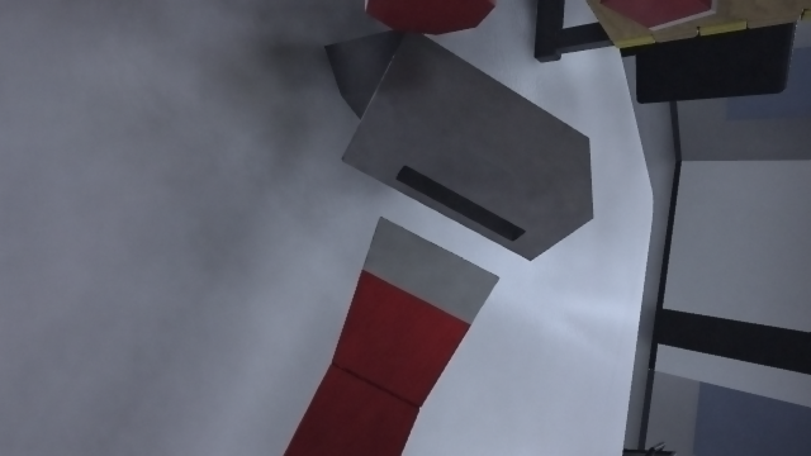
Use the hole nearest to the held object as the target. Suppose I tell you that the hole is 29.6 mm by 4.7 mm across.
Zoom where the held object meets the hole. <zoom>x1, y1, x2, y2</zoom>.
<zoom>210, 56, 610, 456</zoom>
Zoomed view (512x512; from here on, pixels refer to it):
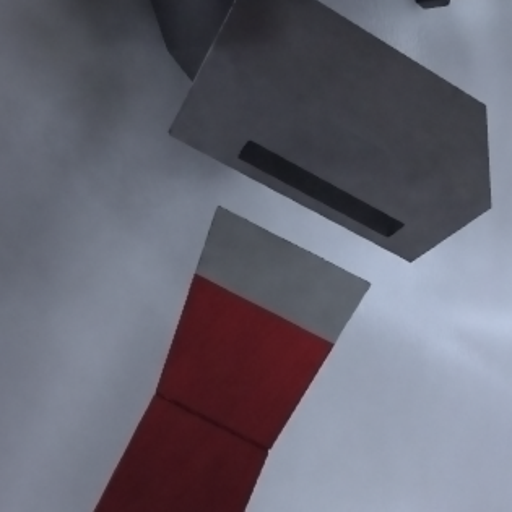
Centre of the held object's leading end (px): (292, 246)
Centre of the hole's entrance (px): (322, 191)
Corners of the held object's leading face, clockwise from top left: (218, 204), (372, 282), (365, 287), (215, 211)
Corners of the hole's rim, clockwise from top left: (249, 139), (405, 224), (388, 238), (236, 157)
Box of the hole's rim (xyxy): [236, 139, 405, 238]
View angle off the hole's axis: 46.4°
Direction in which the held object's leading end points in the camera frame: [0.42, -0.81, 0.41]
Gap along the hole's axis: 7.4 mm
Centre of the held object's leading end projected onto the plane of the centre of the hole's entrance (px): (300, 213)
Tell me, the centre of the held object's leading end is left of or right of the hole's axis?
Left
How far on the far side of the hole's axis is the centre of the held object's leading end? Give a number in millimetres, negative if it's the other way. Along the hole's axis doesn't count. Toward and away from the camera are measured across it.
6.5
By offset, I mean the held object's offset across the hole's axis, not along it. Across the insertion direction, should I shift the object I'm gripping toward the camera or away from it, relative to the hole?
I should shift it toward the camera.
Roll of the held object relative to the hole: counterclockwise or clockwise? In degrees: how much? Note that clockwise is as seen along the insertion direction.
Counterclockwise, 10.4°
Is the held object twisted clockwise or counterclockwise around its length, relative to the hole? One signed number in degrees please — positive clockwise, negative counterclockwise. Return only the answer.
-10.4
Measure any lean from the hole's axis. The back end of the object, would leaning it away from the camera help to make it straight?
No
